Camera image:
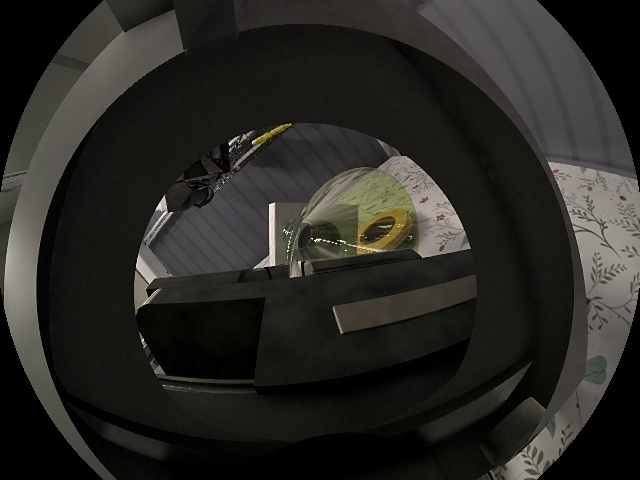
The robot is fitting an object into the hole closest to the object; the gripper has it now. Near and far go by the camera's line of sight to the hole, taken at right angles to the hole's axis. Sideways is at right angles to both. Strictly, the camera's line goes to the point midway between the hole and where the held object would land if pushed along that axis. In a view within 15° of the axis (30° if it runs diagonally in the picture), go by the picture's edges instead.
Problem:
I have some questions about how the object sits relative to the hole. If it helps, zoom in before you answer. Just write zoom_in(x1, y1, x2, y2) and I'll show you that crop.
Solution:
zoom_in(190, 130, 360, 300)
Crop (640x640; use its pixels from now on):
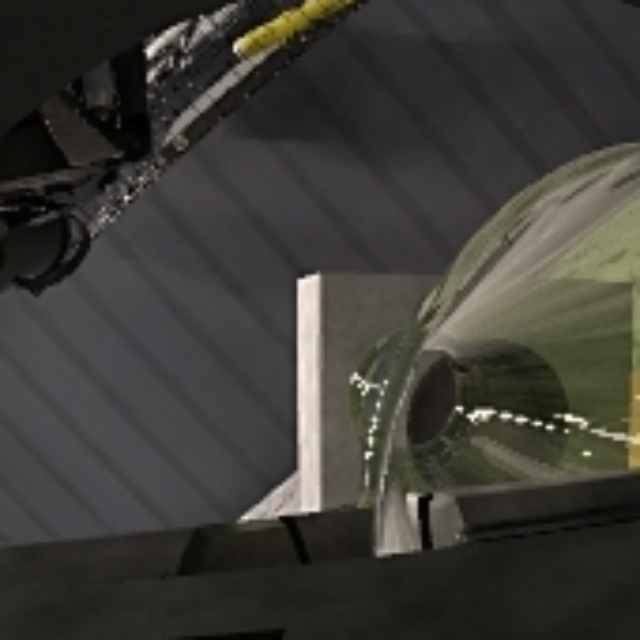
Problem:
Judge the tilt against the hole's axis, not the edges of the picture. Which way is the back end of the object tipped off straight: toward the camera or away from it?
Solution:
The back end is tipped away from the camera.
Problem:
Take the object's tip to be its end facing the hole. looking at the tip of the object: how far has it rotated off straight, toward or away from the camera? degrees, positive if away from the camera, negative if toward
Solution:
-14°
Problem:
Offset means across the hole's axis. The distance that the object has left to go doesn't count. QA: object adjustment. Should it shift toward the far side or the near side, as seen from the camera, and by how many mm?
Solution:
Far side, 22.9 mm
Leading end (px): [409, 396]
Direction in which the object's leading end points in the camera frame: [-0.54, -0.18, 0.82]
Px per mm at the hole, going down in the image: 4.3
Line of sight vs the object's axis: 29°
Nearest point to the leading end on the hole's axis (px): [502, 429]
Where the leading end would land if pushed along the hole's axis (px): [401, 392]
